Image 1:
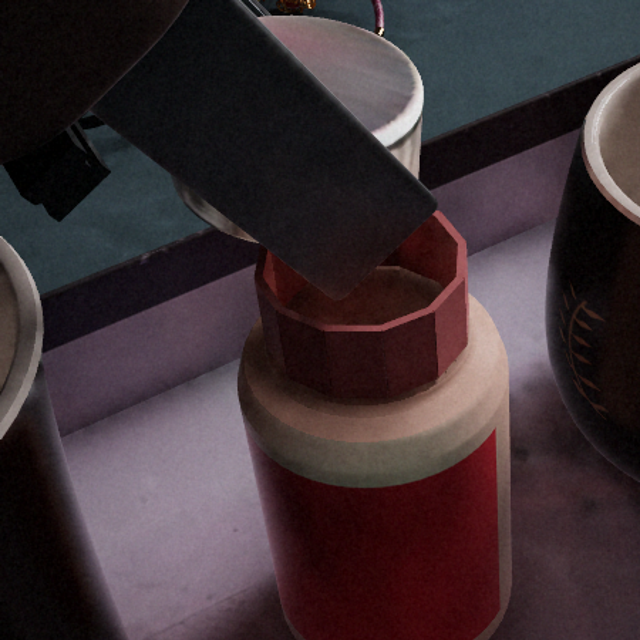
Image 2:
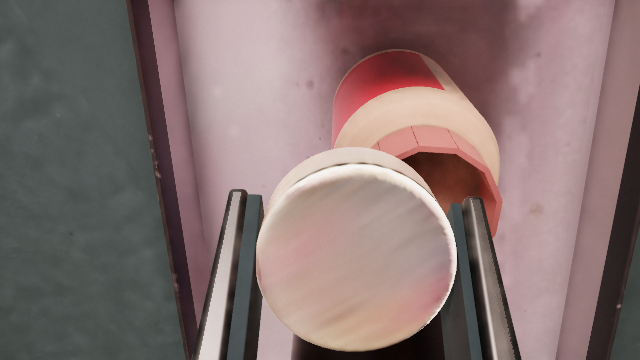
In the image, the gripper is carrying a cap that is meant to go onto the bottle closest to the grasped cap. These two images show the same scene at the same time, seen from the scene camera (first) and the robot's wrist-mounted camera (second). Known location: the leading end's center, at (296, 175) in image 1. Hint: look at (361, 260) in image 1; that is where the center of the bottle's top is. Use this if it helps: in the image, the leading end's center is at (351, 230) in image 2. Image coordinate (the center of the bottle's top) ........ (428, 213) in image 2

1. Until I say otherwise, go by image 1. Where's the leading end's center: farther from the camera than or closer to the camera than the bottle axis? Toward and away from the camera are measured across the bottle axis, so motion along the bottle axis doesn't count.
farther
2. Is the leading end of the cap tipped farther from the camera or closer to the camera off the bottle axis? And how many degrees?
1.5 deg closer
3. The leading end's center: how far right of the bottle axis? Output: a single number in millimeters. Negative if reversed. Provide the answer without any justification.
-8.9
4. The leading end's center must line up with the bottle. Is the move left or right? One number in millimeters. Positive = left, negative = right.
-8.9
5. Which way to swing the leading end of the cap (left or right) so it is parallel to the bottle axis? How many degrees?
6.2 deg right
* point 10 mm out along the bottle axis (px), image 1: (356, 212)
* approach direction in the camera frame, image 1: [-0.01, 0.69, 0.72]
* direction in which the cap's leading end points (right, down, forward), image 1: [-0.11, 0.72, 0.69]
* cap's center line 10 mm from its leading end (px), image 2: (353, 248)
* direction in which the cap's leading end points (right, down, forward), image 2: [0.01, -0.29, 0.96]
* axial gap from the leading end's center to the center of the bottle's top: 6.0 mm
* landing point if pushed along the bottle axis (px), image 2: (351, 218)
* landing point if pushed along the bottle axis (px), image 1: (300, 203)
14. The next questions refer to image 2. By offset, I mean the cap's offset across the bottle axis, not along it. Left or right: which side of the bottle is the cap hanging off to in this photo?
left
